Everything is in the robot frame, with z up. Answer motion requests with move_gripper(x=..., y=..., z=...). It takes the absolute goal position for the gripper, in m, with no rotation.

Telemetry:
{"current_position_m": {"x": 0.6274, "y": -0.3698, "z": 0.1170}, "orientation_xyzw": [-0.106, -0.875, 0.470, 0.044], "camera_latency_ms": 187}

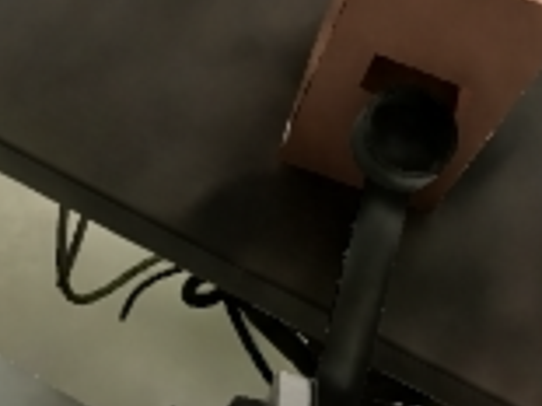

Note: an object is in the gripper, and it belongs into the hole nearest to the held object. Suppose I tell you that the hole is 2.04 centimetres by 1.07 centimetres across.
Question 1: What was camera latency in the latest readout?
187 ms
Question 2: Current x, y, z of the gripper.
{"x": 0.6274, "y": -0.3698, "z": 0.1170}
